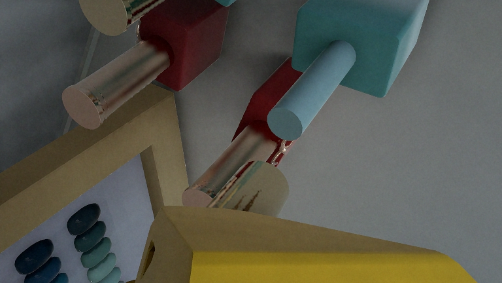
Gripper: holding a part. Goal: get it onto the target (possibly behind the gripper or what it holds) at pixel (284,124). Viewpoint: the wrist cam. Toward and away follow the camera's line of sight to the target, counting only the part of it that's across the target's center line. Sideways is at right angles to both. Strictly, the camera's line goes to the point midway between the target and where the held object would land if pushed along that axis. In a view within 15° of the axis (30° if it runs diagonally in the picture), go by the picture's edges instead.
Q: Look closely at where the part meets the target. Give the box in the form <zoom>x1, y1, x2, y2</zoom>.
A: <zoom>200, 80, 370, 250</zoom>
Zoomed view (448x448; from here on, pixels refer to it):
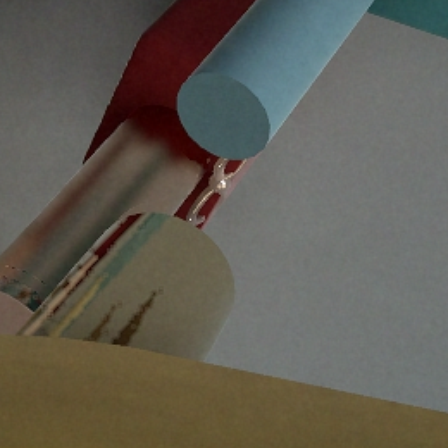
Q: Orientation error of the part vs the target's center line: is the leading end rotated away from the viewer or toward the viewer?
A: Away
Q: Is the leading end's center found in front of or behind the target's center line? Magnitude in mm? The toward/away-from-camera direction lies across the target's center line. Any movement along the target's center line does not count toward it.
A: 3.3 mm behind
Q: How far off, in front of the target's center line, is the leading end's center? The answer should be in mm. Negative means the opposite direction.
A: -3.3
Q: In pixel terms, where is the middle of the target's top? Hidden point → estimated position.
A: (222, 117)
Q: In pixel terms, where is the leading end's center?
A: (163, 279)
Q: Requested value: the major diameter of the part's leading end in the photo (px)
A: 151
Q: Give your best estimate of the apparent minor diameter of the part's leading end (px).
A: 121
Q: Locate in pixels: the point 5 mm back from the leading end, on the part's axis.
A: (141, 310)
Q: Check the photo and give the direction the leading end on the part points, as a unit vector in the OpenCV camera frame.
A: [0.36, -0.41, 0.84]
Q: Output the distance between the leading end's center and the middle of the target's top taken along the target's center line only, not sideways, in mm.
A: 16.4
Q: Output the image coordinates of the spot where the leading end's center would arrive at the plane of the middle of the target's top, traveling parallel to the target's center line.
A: (246, 168)
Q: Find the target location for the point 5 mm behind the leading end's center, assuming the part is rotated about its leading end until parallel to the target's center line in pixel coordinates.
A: (134, 318)
